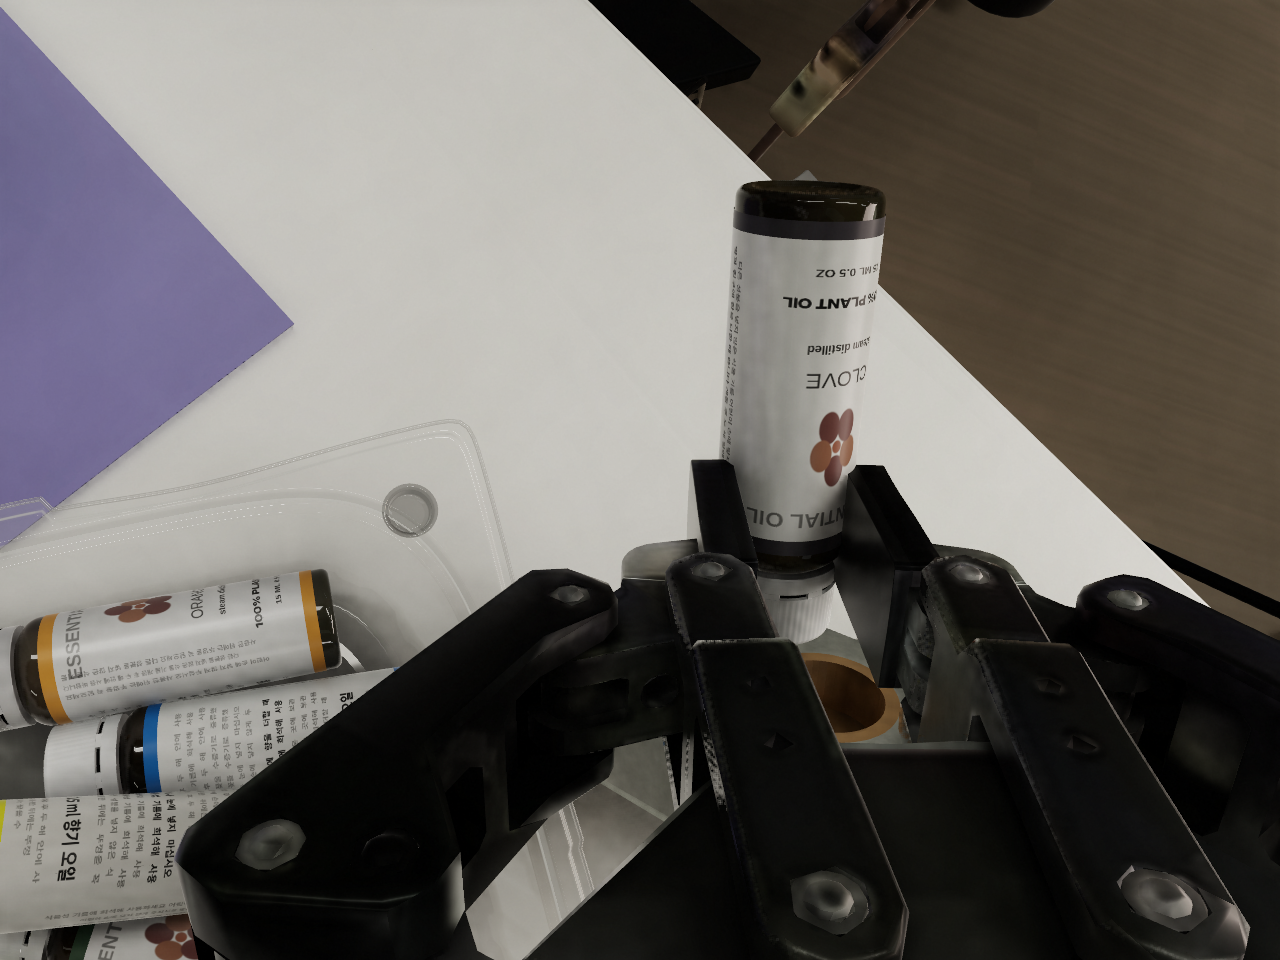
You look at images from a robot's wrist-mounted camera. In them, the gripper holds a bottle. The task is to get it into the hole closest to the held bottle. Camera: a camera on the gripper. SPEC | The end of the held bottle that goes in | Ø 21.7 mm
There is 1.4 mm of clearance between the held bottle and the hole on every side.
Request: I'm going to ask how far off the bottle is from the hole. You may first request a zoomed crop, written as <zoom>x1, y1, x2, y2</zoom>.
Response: <zoom>480, 180, 1250, 950</zoom>
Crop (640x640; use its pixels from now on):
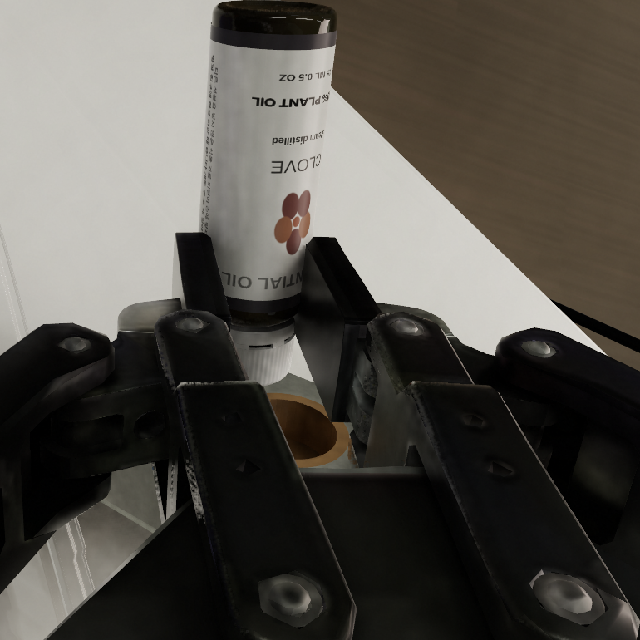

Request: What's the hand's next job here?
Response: Shift the bottle 0.012 m to the right and 0.010 m away from the viewer. Then guide it straight in.
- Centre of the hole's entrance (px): (286, 427)
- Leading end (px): (242, 363)
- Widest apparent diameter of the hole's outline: 101 px
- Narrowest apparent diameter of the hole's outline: 58 px
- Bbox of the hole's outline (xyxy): [236, 399, 336, 459]
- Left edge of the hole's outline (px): (236, 419)
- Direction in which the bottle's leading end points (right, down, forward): [-0.02, 0.92, 0.39]
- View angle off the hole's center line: 55°
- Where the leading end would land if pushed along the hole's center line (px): (234, 443)
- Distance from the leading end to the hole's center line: 0.016 m
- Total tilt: 1°
